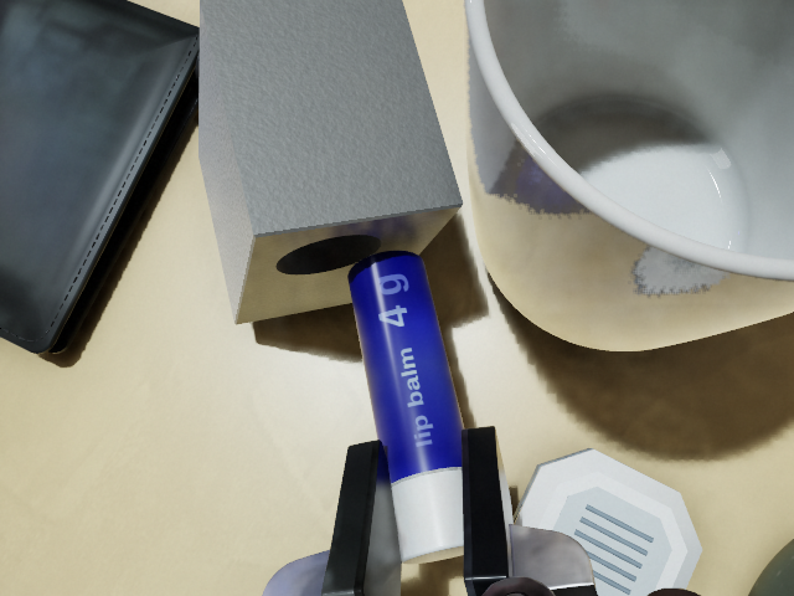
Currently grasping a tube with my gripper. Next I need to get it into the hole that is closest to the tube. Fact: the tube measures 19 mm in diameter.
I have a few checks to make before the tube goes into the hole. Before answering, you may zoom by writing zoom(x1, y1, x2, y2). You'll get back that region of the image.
zoom(190, 90, 640, 540)
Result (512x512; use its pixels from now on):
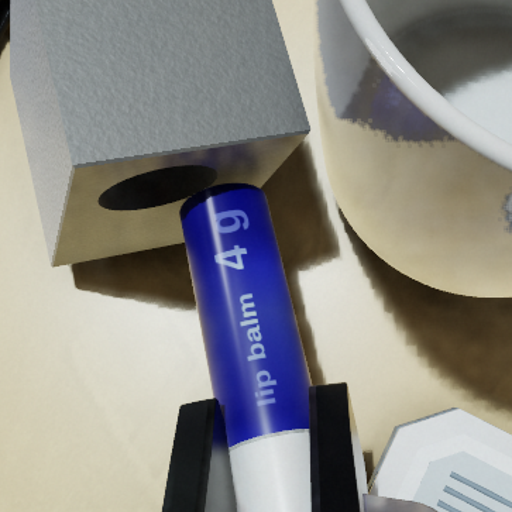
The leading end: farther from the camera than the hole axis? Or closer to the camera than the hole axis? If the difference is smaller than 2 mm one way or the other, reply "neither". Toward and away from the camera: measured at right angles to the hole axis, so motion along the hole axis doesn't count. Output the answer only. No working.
Farther
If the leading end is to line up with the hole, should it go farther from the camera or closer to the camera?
Closer
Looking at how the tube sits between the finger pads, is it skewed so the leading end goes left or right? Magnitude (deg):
5.6° left
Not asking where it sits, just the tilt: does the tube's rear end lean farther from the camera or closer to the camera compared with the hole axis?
Closer
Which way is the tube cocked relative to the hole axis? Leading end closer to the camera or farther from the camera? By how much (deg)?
14.2° farther
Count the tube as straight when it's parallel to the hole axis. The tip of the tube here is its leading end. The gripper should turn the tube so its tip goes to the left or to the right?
So the tip goes to the left.
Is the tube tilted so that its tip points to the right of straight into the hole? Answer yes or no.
yes
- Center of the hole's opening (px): (158, 189)
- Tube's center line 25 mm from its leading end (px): (245, 311)
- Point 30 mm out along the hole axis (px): (194, 332)
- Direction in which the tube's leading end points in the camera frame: [-0.19, -0.87, 0.45]
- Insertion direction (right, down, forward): [-0.25, -0.94, 0.21]
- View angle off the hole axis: 73.1°
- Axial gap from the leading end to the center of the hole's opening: 4 mm
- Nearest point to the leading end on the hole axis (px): (163, 207)
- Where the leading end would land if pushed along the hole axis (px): (218, 187)
